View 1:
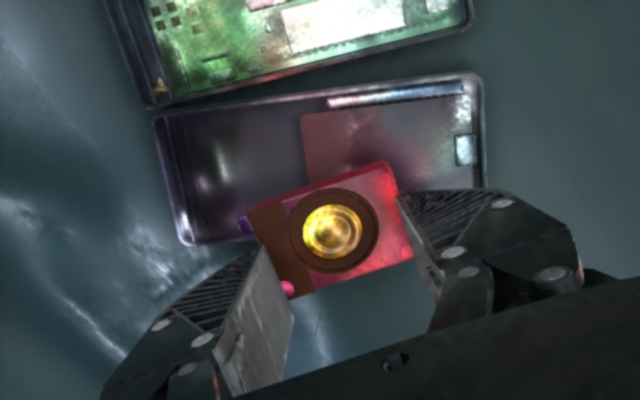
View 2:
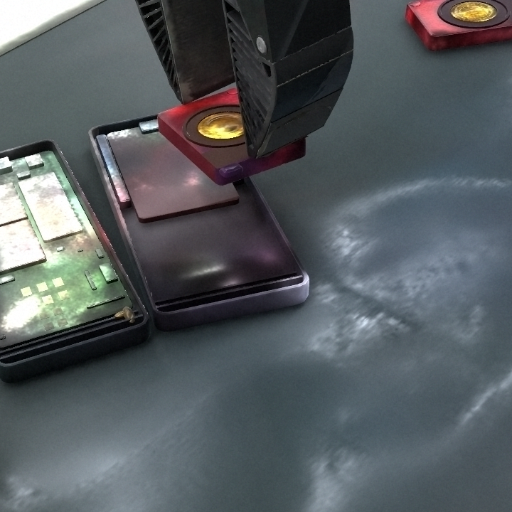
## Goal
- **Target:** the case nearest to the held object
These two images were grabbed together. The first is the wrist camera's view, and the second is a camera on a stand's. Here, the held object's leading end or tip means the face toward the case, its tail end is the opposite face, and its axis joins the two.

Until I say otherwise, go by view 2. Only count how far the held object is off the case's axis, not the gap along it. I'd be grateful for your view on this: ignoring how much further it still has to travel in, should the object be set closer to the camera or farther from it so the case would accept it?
closer
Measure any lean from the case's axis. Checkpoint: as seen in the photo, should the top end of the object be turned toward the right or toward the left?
right
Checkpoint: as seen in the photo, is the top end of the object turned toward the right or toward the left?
left
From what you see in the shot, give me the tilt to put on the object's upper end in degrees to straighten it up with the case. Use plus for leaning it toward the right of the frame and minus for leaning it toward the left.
3°
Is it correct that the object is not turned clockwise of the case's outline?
Yes
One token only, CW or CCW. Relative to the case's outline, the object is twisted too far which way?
CCW
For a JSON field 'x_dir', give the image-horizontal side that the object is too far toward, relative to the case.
right
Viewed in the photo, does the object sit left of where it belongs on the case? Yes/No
No
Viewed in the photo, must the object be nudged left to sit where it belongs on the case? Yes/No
Yes
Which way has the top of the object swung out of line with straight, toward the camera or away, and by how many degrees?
Away from the camera, 4°
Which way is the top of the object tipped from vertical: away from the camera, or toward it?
away
